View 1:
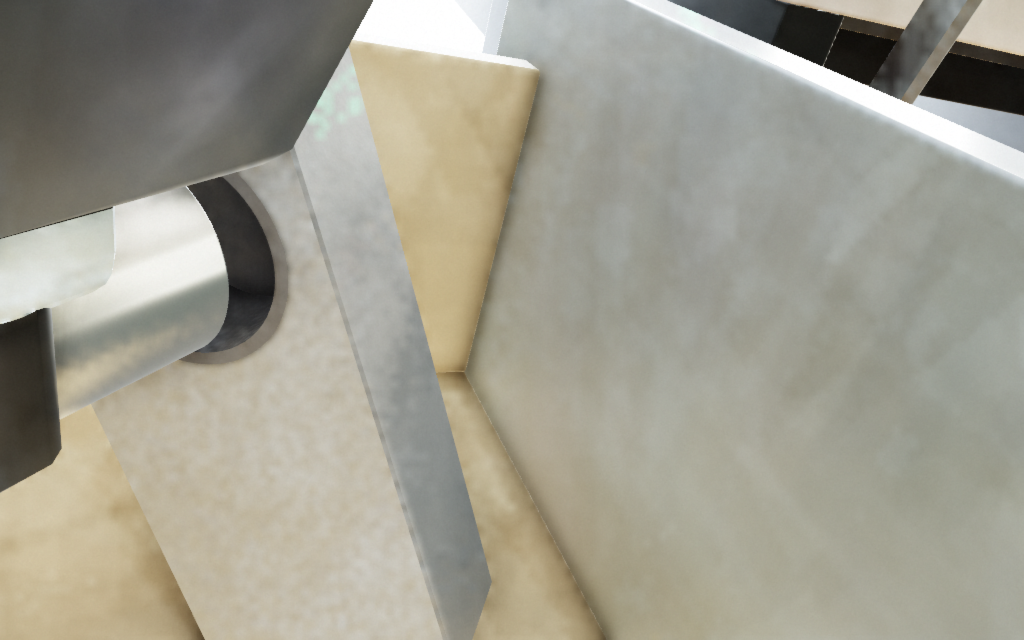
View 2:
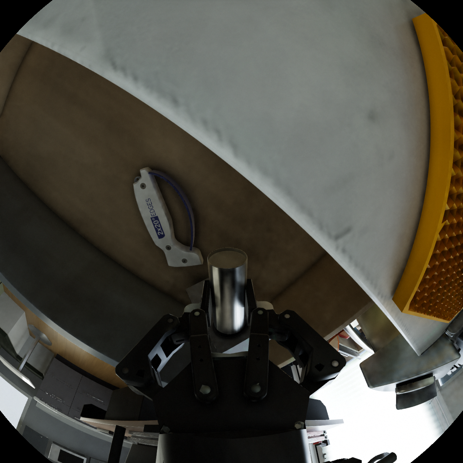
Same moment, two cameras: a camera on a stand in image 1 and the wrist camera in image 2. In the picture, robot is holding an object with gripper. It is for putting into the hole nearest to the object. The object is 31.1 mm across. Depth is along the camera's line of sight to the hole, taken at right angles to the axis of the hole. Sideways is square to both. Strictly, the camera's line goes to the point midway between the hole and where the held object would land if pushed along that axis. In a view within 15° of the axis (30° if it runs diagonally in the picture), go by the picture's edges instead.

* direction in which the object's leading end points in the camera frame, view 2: [0.02, 0.91, 0.42]
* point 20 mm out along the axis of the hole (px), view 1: [80, 310]
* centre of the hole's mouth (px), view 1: [173, 255]
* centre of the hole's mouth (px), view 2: [230, 323]
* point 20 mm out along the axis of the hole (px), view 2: [225, 311]
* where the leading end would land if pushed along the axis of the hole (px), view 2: [230, 324]
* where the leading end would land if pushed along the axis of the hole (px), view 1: [171, 242]
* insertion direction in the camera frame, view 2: [0.26, 0.87, 0.43]
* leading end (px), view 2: [229, 322]
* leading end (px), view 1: [150, 254]
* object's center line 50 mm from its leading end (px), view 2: [228, 284]

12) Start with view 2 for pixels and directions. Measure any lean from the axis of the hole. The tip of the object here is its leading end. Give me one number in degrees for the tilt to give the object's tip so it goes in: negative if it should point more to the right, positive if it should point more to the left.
-14°

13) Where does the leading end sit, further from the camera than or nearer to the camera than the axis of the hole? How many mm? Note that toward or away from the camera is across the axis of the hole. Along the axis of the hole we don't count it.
nearer, 2.1 mm

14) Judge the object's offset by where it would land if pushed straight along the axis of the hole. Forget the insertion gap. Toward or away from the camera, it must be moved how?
Away from the camera
